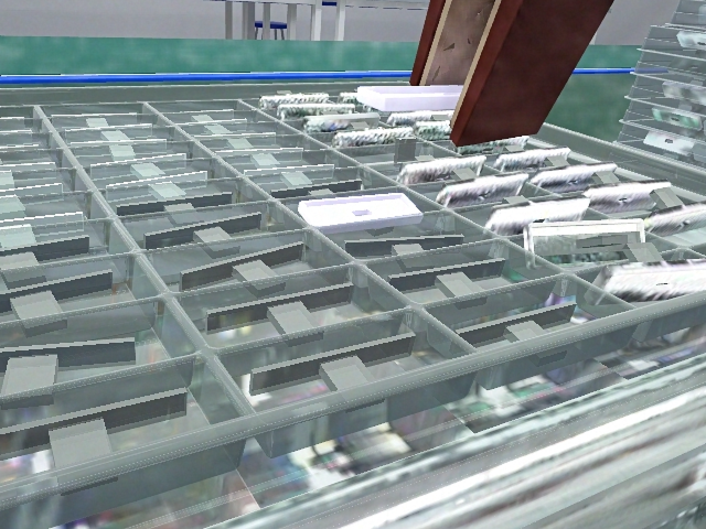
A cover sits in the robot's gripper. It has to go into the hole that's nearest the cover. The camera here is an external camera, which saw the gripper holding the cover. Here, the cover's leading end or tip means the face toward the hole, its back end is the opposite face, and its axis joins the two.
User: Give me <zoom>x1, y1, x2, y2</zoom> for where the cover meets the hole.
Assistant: <zoom>240, 0, 560, 320</zoom>
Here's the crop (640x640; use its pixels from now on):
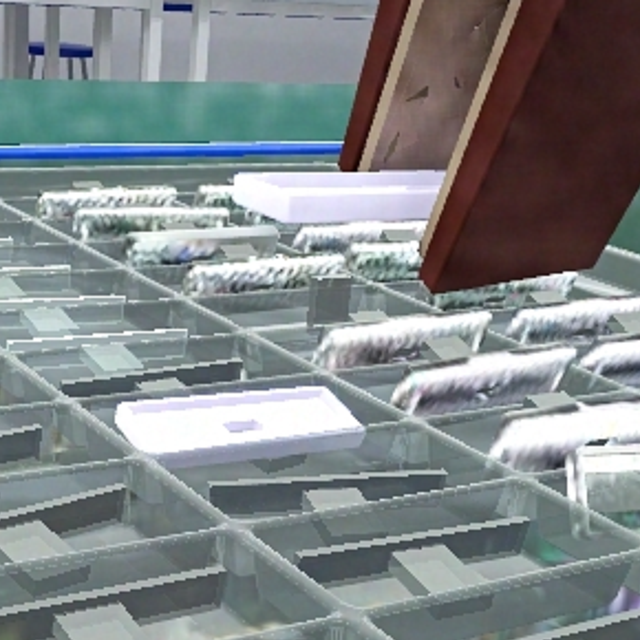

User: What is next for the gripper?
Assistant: Shift the cover 3 mm left and 3 mm away from the camera. Then guide it straight in.

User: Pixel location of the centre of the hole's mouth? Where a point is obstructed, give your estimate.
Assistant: [334, 466]

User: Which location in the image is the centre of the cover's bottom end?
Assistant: [389, 209]

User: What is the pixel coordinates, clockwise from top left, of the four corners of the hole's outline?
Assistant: [154, 457], [411, 422], [511, 475], [239, 521]

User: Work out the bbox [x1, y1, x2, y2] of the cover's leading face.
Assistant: [228, 195, 542, 224]

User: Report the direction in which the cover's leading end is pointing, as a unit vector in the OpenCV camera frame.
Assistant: [-0.08, 0.91, 0.40]

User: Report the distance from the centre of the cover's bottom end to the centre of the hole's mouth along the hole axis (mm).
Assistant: 34

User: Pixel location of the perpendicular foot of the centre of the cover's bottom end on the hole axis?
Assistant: [365, 201]

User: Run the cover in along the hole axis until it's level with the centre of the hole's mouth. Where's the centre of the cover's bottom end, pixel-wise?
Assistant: [356, 478]

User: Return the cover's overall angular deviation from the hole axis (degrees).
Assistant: 0
